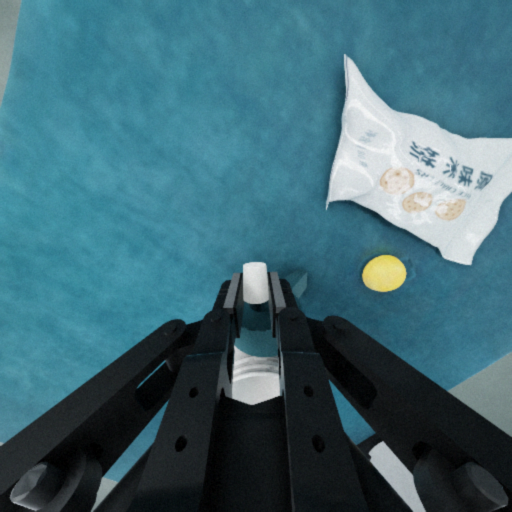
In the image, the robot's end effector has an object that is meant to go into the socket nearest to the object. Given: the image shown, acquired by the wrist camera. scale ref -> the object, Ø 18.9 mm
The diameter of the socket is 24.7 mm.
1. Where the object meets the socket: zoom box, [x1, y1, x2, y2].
[220, 240, 340, 360]
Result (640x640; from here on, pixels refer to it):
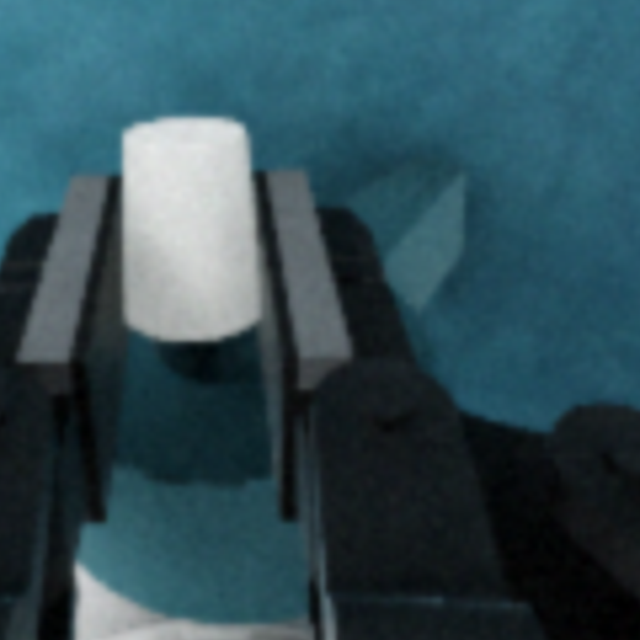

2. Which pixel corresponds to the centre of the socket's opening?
(230, 335)

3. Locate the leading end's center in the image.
(192, 308)

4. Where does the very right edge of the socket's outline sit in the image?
(308, 331)

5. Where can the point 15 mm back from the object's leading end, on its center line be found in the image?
(187, 201)

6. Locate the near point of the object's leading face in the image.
(192, 343)

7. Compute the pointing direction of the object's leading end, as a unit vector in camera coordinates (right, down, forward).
[0.05, 0.98, 0.19]

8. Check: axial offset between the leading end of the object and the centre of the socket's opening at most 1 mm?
No

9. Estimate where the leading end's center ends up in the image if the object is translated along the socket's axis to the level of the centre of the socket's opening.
(198, 402)

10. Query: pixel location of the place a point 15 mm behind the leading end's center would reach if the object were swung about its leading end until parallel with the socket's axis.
(187, 206)

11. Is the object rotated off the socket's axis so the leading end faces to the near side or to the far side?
Near side

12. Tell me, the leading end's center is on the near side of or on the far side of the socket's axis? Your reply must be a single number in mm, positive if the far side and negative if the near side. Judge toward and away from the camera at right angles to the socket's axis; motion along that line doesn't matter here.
-15.8
